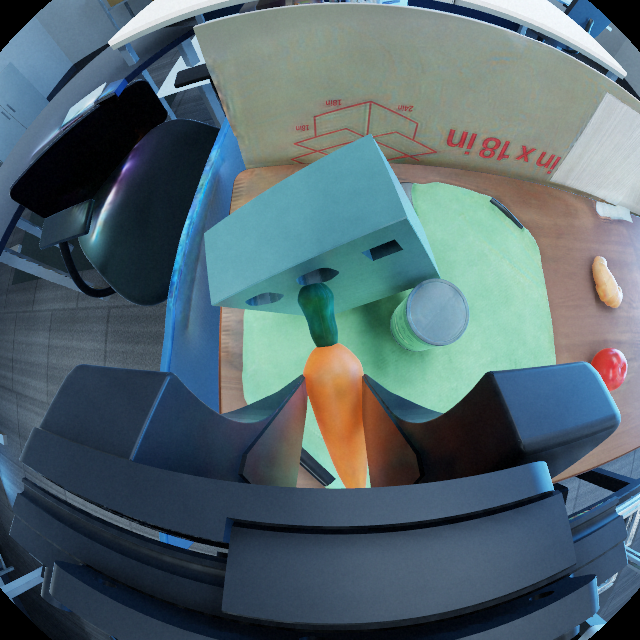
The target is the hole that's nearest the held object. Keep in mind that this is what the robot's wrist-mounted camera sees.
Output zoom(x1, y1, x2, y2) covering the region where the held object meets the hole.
zoom(190, 210, 400, 420)
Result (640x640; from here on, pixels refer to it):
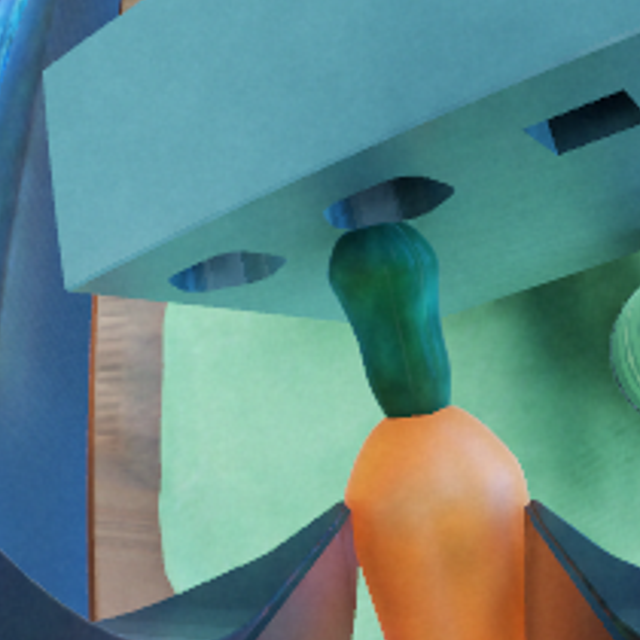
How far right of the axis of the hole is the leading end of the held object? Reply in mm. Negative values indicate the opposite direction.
-3.6
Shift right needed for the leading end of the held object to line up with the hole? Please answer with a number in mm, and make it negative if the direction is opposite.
+3.6
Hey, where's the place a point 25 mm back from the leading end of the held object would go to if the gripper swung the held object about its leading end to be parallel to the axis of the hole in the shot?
(407, 380)
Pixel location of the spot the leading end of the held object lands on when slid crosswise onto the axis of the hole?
(392, 213)
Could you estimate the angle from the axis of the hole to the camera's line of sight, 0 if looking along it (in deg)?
71
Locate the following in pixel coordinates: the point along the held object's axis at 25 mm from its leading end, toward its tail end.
(408, 381)
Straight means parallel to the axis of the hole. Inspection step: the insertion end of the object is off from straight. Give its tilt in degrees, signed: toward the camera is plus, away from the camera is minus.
12°
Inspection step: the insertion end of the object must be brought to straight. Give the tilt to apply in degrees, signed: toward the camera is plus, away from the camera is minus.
-12°
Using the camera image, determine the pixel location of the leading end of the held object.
(371, 225)
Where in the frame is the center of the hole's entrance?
(389, 203)
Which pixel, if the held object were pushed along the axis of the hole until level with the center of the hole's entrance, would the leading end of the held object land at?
(369, 216)
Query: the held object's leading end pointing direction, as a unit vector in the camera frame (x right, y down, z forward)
[-0.23, -0.97, -0.04]
